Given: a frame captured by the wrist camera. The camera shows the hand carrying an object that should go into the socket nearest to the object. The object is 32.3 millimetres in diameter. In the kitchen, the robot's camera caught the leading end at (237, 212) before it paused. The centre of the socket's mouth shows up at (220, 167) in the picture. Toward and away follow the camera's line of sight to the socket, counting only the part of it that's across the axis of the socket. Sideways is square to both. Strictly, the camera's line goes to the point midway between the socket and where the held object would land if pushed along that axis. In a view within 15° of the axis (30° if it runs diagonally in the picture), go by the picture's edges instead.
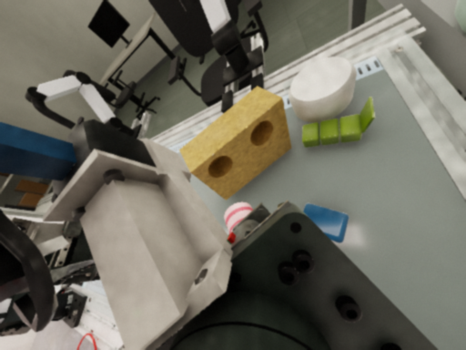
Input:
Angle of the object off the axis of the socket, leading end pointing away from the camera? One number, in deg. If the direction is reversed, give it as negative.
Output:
14

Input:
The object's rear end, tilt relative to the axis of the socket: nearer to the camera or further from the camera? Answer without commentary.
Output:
nearer

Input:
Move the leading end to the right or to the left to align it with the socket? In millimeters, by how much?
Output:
14.0 mm right

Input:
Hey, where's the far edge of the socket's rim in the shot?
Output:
(225, 174)

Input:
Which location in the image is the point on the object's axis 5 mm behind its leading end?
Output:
(239, 215)

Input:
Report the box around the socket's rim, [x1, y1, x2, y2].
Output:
[208, 155, 232, 177]

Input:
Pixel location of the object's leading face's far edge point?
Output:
(242, 219)

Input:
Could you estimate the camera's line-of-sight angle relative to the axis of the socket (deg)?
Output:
46

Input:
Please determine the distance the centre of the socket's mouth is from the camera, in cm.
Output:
22.2 cm

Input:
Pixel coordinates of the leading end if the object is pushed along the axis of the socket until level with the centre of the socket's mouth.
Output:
(211, 170)
